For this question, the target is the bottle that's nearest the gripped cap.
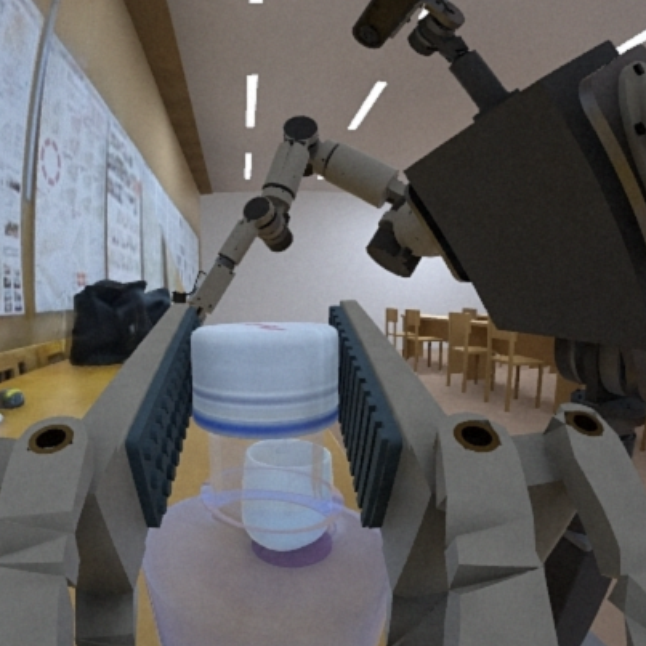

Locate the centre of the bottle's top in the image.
[265, 428]

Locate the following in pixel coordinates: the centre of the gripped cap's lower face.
[265, 415]

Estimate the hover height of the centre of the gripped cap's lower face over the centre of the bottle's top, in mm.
3.5 mm

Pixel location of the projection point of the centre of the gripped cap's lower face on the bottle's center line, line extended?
[265, 414]

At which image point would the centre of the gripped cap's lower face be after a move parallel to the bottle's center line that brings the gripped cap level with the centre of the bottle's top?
[266, 430]

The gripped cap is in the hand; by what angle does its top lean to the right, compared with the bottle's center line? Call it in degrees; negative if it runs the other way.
0

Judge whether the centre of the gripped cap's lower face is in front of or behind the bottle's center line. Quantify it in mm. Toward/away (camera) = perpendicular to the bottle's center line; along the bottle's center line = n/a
In front, 1.6 mm
